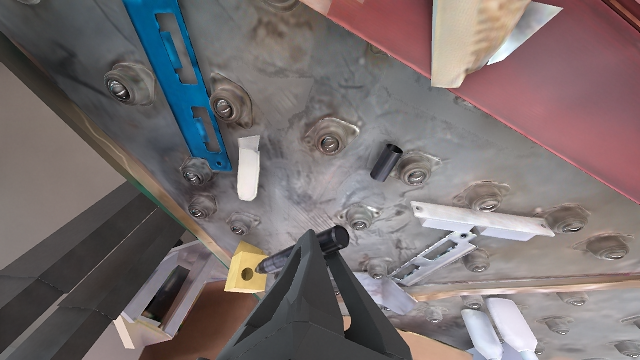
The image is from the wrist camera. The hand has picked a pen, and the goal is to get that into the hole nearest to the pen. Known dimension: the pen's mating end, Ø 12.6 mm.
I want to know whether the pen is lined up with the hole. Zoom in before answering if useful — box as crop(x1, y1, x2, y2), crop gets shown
crop(210, 210, 310, 310)
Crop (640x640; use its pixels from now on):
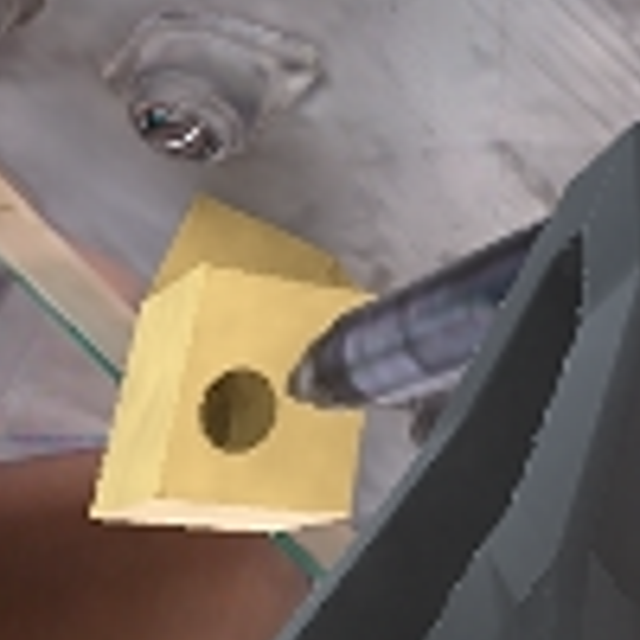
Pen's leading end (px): (292, 388)
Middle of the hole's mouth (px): (239, 409)
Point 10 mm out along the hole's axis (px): (260, 401)
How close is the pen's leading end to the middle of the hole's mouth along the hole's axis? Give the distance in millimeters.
Hard to tell from this far: probably 3 to 31 mm. A closer look would help.
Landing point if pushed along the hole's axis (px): (256, 401)
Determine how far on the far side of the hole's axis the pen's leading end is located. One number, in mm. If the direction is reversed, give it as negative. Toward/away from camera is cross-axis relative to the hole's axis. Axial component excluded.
+3
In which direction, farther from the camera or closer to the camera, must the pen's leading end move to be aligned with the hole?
Closer
